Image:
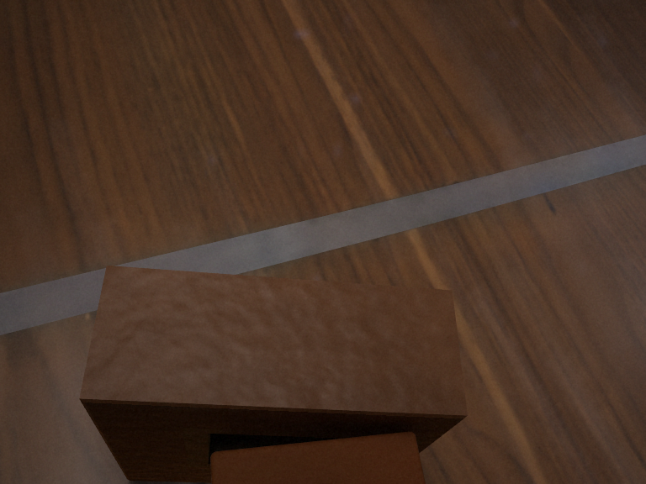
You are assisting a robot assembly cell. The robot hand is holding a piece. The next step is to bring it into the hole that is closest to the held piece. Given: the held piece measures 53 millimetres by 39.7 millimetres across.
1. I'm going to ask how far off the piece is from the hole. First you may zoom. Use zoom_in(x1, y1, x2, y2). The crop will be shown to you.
zoom_in(190, 104, 570, 484)
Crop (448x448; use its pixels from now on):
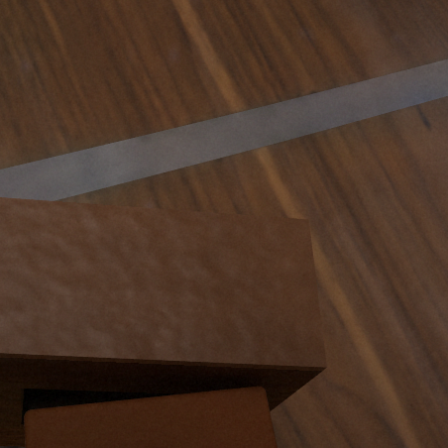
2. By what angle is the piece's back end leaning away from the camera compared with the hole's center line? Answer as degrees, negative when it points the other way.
-1
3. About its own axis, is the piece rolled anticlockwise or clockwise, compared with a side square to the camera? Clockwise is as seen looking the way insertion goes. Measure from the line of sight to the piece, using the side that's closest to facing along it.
clockwise
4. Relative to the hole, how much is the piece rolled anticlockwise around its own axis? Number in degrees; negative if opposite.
1
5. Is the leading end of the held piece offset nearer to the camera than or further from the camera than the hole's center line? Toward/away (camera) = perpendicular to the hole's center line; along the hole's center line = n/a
nearer
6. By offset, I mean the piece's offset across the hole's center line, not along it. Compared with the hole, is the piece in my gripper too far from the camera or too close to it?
It's too close to the camera.
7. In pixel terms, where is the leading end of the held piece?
x=137, y=418
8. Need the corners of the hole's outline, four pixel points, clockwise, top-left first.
x=20, y=388, x=247, y=396, x=210, y=430, x=21, y=424
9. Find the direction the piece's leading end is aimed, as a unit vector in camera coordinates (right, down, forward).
[-0.14, -0.85, 0.52]
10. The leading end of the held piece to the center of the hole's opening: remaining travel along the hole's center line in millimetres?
5.3 mm
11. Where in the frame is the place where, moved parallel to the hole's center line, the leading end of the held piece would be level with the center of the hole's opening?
x=137, y=395
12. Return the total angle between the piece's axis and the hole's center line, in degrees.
8
